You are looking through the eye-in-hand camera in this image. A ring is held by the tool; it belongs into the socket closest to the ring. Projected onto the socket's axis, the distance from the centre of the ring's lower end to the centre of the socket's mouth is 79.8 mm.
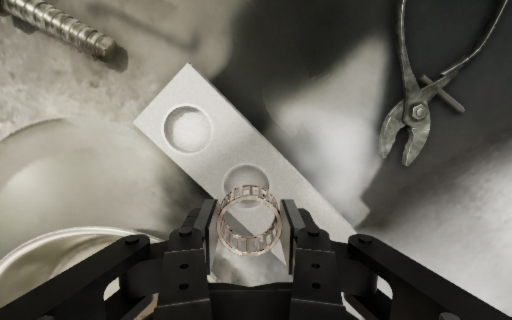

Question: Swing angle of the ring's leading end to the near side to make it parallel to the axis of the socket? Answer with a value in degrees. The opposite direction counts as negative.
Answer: 0
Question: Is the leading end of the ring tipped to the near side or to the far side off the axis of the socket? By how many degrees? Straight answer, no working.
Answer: 0 degrees
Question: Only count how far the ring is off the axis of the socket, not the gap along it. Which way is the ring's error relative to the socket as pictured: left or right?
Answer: Right
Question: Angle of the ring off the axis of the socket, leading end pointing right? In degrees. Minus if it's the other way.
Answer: -1
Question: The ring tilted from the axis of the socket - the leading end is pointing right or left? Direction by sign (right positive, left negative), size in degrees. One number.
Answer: -1
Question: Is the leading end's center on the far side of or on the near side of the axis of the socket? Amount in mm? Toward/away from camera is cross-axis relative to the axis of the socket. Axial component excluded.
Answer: near side, 10.7 mm
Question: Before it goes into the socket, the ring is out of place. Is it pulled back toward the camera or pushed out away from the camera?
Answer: Pulled back
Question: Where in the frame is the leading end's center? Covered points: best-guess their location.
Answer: (249, 212)
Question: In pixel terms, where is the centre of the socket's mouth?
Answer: (246, 186)
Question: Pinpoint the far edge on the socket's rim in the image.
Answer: (245, 208)
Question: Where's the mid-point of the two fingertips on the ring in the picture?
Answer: (249, 220)
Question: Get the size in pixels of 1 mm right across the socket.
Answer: 1.2
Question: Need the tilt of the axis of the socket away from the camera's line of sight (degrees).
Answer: 18 degrees
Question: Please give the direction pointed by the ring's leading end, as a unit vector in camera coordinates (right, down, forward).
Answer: [-0.02, -0.22, 0.98]
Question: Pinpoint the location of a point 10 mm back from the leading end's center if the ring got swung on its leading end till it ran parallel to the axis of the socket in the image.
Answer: (249, 220)
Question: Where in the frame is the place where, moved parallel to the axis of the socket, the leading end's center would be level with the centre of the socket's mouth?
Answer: (250, 174)
